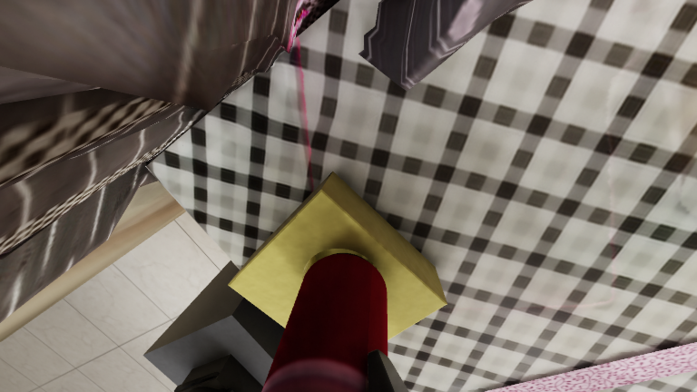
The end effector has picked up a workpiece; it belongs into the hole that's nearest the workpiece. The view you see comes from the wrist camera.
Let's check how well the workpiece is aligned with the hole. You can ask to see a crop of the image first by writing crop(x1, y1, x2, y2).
crop(200, 132, 460, 392)
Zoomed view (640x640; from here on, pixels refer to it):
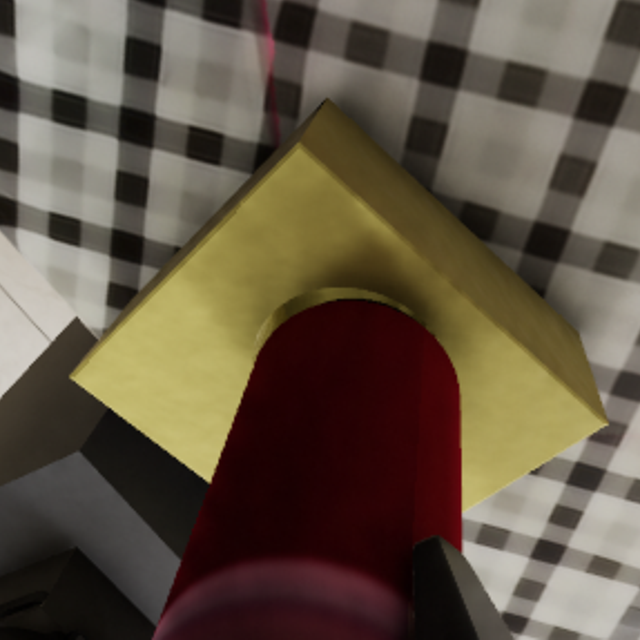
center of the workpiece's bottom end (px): [357, 378]
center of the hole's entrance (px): [348, 371]
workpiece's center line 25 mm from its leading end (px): [345, 446]
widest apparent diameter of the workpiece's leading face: 178 px
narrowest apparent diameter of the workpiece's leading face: 157 px
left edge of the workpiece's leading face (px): [270, 360]
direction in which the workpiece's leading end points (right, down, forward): [0.09, -0.22, 0.97]
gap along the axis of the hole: 4.4 mm
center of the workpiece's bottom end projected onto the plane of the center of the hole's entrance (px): [359, 366]

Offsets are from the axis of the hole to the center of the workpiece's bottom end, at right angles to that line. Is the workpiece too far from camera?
No

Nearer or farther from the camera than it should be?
nearer

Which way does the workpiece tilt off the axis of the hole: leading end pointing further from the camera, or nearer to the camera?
further

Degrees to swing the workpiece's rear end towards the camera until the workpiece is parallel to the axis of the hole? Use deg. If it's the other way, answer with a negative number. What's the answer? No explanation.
-8.5
